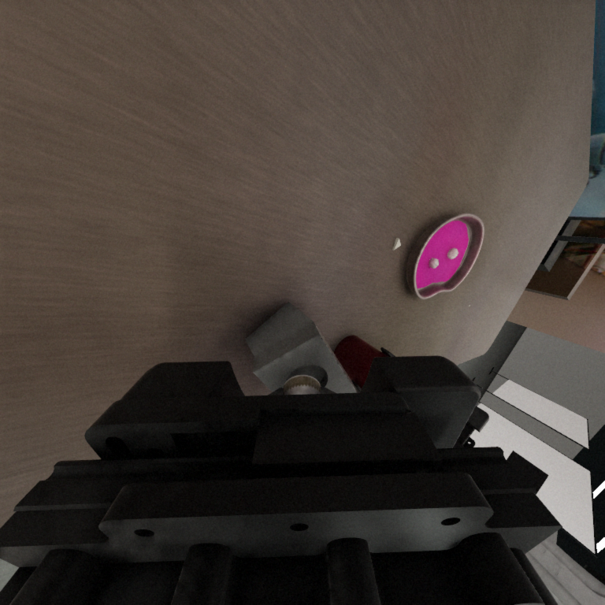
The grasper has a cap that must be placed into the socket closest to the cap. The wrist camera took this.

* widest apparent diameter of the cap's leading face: 38 px
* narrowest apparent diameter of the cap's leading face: 29 px
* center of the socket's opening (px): [307, 381]
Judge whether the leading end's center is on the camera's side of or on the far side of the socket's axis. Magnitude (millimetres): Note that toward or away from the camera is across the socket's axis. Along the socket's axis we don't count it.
3.5 mm to the camera's side
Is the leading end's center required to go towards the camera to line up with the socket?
no
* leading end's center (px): [301, 389]
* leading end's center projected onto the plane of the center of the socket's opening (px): [300, 380]
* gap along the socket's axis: 9.3 mm
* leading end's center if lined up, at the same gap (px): [309, 390]
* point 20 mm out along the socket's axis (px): [312, 402]
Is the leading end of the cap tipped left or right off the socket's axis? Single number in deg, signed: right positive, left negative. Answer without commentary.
8
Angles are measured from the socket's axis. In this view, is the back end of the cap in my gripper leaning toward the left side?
Yes
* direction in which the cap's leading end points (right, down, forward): [-0.03, -0.39, 0.92]
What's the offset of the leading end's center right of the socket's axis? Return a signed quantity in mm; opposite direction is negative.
-5.7
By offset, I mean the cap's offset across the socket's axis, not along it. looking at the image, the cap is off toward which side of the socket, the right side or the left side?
the left side
